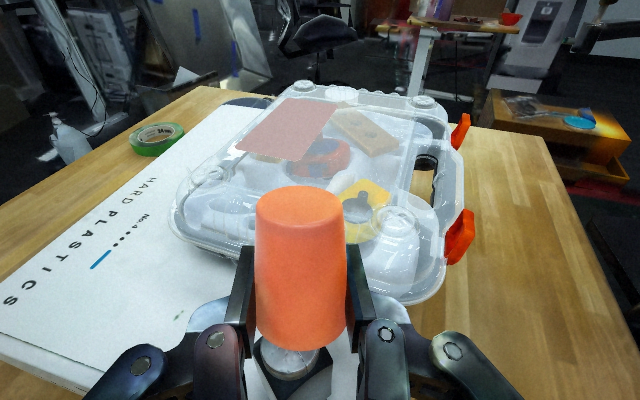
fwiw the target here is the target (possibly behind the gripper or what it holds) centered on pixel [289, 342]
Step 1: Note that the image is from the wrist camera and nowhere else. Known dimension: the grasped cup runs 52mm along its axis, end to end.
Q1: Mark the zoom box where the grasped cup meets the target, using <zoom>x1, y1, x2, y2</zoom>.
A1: <zoom>140, 100, 440, 400</zoom>
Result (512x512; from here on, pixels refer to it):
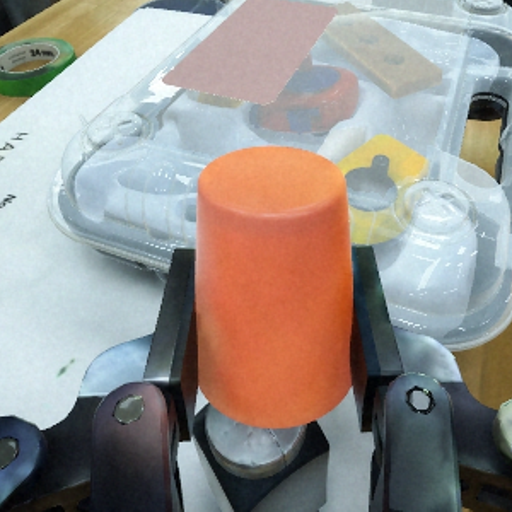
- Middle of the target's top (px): (254, 413)
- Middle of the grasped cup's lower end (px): (275, 356)
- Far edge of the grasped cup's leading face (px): (267, 300)
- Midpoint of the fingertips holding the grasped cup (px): (274, 269)
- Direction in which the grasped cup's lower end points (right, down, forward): [-0.01, 0.88, 0.47]
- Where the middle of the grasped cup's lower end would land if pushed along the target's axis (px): (280, 417)
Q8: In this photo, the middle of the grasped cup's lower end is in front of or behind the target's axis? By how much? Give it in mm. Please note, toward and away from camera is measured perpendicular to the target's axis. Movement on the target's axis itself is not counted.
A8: 2 mm in front
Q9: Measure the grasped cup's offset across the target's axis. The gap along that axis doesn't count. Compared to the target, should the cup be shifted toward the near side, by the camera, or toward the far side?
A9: Toward the far side, 2 mm.
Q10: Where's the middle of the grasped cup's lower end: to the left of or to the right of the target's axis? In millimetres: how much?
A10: 7 mm right
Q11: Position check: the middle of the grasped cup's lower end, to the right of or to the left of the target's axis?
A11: Right
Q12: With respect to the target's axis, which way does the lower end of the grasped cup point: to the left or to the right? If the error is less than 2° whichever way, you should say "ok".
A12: Left
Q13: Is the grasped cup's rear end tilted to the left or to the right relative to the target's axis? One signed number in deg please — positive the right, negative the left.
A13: 2.7
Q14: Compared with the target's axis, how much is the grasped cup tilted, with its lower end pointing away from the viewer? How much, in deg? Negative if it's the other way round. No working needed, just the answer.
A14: -13.8
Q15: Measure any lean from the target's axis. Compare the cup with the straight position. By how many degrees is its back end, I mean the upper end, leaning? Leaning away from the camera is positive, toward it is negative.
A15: +13.8°
